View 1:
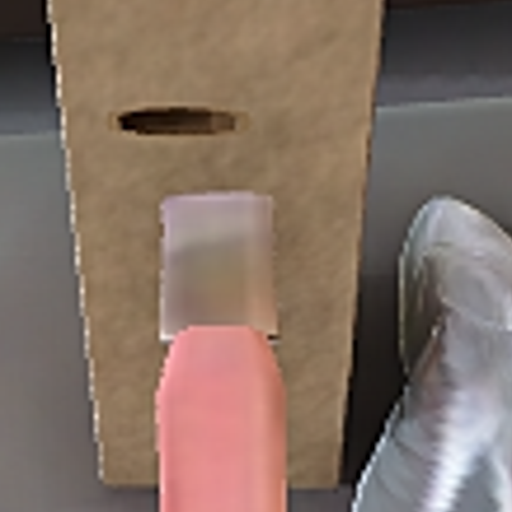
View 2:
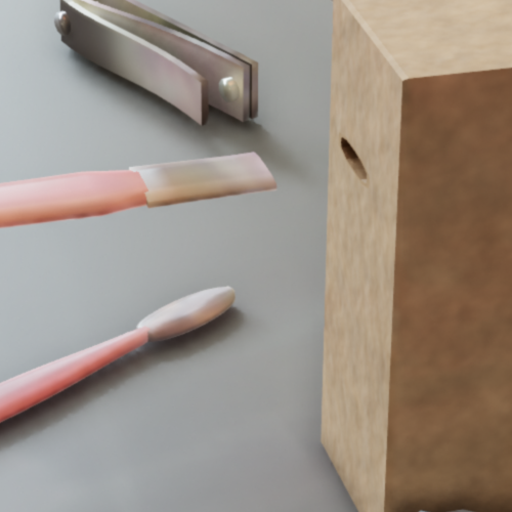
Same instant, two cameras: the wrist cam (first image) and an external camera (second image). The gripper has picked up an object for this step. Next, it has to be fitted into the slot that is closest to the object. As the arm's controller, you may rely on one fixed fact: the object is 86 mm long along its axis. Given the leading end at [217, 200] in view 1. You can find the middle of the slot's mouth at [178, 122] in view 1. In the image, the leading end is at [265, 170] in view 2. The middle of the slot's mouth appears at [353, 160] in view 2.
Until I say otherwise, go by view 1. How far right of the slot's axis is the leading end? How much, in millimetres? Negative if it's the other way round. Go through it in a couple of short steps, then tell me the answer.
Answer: Leading end at [217, 200], slot at [178, 122]
Gap along the axis ≈ 11.4 mm
Pushed straight in, it lands at [219, 103]
Its miss has a component of 40.3 px right
Scale that way ≈ 12.35 px/mm
Offset = 40.3 / 12.35 = 3.3 mm
Final answer: 3.3
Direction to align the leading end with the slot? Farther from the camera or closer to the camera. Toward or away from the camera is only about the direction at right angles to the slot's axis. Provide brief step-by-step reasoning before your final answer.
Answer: View 1: leading end at [217, 200], slot at [178, 122]
View 2: leading end at [265, 170], slot at [353, 160]
Let g be the gap along the axis, d the offset away from view 1's camera, and s the offset to the right in view 1
s ≈ 3.3 mm
In view 1 it looks 5.4 mm out along the axis: 0.61 g + 0.8 d - 0.02 s = 5.4
In view 2 it looks 9.9 mm out along the axis: 0.96 g + 0.14 d - 0.24 s = 9.9
Solving: g = 11.4 mm, d = -1.9 mm
Final answer: Farther
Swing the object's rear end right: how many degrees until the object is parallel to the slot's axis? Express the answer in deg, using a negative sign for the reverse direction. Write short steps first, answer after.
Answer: Leading end at [217, 200]
20 mm back along its center line: [220, 393]
If it were straight, that would be at [214, 394]
The difference has a component of 5.8 px right
At about 14.06 px/mm, that's 5.8 / 14.06 = 0.4 mm
Its rear end leans asin(0.4 / 20) = 1° that way, so its leading end points left
Final answer: -1
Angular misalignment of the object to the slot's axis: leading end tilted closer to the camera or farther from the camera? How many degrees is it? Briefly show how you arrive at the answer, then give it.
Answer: If it were straight, the object would be seen about 40° from end-on
It's seen about 40° from end-on
Its rear end leans 40 - 40 = 0°
Final answer: 0 degrees
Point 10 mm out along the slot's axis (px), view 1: [175, 206]
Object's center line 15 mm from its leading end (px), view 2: [134, 187]
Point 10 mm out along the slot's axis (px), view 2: [269, 169]
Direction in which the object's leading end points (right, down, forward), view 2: [0.93, -0.13, 0.34]
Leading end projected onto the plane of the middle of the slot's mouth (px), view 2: [363, 159]
